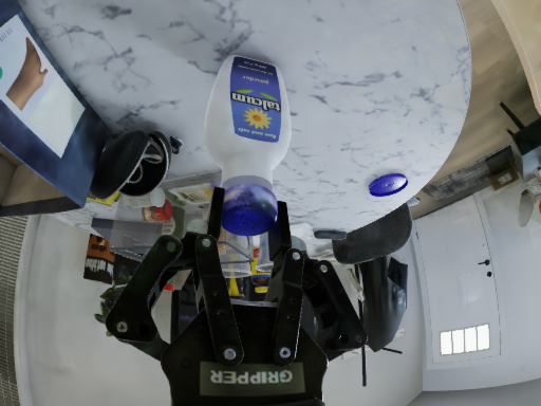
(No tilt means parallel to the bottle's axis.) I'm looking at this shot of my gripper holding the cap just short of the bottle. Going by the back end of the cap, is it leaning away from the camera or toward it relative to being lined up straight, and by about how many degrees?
Toward the camera, 13.5°
